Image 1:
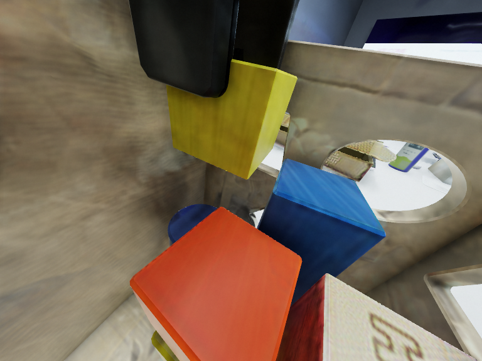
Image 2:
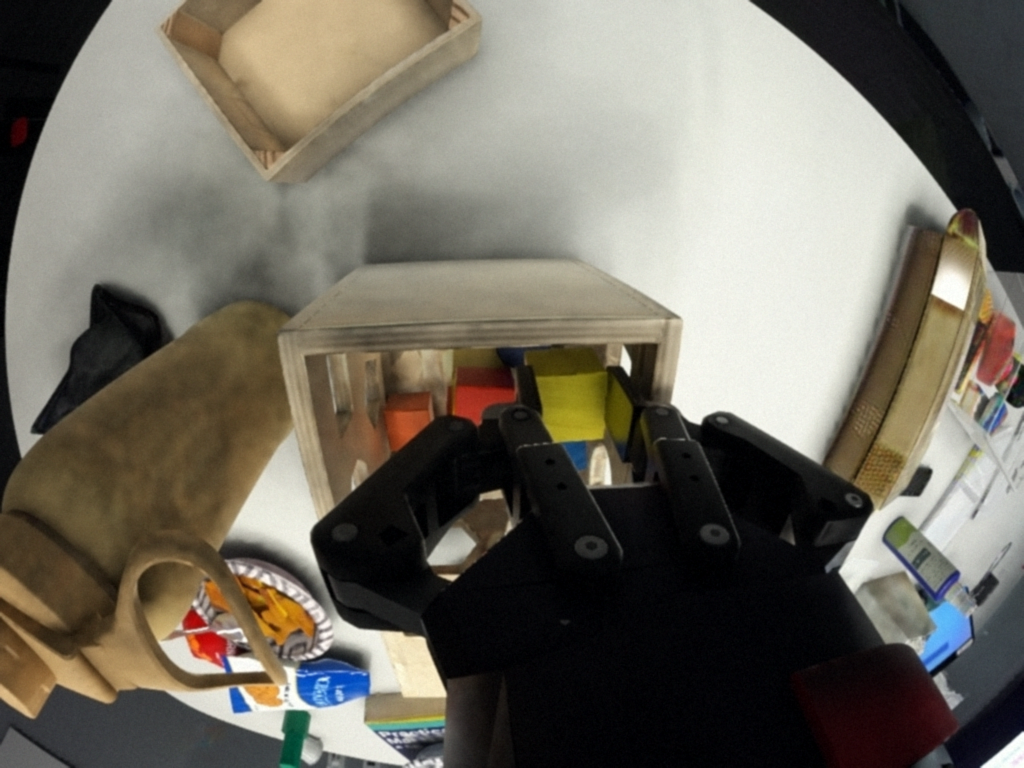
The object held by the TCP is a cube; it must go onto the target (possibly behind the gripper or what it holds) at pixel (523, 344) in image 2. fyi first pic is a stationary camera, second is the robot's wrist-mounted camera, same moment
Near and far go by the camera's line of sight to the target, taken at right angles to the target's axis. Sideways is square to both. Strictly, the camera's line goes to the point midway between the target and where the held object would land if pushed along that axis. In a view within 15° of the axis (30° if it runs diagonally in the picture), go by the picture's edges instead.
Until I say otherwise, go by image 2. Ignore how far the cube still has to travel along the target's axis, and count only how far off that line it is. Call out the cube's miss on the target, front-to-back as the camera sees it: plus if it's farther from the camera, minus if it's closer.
+8 mm
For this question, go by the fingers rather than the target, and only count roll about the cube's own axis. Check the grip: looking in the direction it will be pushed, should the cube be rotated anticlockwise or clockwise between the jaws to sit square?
It should be rotated clockwise between the jaws.
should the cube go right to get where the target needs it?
no
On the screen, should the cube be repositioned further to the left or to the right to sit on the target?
It should be repositioned further to the left.
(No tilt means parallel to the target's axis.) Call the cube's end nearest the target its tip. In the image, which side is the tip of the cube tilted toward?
Right
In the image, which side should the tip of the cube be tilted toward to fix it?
Left
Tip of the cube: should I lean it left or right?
Left.
